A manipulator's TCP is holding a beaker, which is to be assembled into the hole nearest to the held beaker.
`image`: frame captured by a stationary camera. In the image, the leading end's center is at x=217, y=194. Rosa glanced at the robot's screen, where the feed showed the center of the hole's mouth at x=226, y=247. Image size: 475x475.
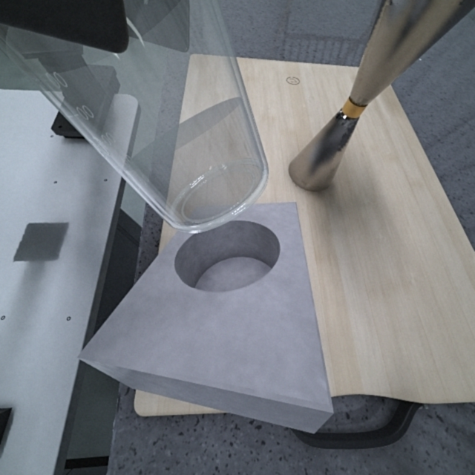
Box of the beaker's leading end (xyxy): [172, 163, 269, 235]
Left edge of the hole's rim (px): x=174, y=259
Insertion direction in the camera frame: [0.14, 0.80, 0.59]
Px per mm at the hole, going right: 2.2
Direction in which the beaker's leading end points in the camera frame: [0.39, 0.64, 0.67]
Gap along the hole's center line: 24.1 mm
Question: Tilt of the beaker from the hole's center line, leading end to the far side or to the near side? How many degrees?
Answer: Far side, 6°
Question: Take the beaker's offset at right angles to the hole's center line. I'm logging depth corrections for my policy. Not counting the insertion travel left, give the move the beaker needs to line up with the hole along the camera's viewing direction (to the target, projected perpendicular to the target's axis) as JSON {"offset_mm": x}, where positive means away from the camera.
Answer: {"offset_mm": -3.3}
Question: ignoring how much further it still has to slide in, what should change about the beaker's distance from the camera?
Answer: make it closer
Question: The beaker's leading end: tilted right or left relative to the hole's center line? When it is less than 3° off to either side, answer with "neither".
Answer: Right
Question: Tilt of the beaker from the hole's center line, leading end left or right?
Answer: Right
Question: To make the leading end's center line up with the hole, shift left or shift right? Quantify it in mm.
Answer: Left, 1.3 mm
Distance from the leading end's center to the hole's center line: 3.6 mm
